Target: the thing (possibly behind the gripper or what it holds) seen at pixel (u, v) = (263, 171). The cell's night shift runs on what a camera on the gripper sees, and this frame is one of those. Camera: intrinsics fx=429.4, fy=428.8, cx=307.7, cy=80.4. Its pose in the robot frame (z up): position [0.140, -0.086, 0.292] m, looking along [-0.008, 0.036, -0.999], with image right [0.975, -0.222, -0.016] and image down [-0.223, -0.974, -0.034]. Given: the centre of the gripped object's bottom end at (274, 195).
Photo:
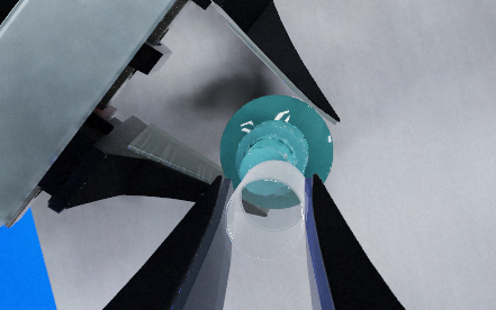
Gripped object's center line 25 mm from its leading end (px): (265, 219)
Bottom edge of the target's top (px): (263, 196)
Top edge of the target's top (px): (263, 146)
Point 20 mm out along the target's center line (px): (253, 185)
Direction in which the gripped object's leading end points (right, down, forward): [0.01, 0.05, 1.00]
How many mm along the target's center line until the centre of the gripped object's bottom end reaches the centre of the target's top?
Hard to tell when looking along the axis: about 0 to 6 mm. A look from the side would settle it.
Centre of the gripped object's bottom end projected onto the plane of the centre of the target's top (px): (274, 194)
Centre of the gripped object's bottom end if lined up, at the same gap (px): (262, 172)
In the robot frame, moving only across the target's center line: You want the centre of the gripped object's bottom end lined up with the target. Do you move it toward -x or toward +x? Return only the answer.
-x
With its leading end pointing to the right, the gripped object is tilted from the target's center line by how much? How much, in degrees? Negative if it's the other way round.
-1
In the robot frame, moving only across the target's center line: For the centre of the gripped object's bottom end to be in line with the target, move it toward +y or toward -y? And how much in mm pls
+y, 7 mm
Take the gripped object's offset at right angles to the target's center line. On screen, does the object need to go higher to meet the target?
Yes
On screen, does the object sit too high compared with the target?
No
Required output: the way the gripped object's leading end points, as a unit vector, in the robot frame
[-0.01, -0.01, -1.00]
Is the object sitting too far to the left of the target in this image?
No
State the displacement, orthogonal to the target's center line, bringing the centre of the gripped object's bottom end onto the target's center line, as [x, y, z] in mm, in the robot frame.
[-1.9, 7.2, 0.0]
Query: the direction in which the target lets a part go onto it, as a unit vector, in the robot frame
[0.00, 0.00, -1.00]
